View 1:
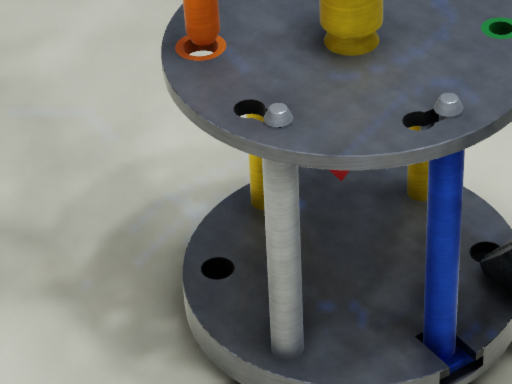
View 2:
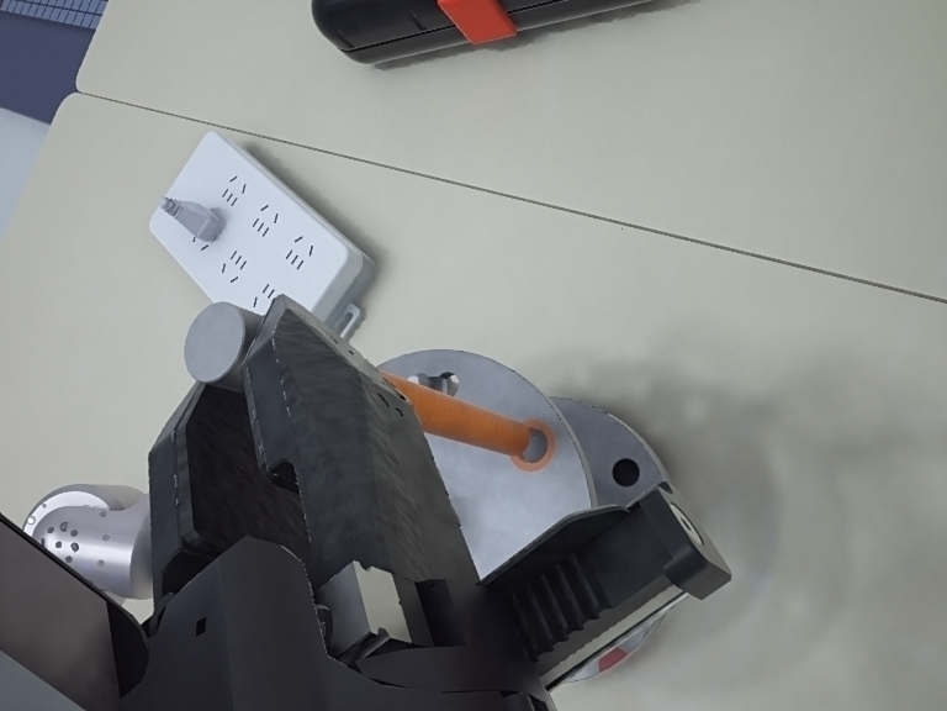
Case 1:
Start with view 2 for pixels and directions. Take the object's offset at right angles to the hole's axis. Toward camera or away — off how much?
2.8 mm away from the camera.
